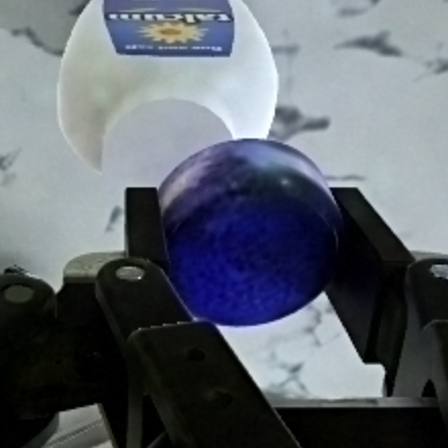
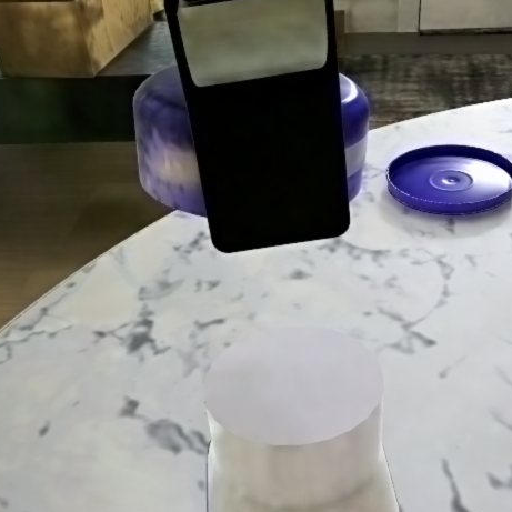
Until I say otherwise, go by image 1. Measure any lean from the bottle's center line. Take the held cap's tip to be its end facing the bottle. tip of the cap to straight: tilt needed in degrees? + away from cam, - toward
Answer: +7°
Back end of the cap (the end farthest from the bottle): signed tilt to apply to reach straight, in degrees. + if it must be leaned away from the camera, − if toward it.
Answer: -7°
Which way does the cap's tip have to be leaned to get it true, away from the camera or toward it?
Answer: Away
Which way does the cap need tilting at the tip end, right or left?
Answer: Right
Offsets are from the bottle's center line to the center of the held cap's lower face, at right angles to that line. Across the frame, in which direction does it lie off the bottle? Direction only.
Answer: right
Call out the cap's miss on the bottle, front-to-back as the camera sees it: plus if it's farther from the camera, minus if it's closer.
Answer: -1 mm
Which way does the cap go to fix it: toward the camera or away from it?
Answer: Away from the camera, 1 mm.
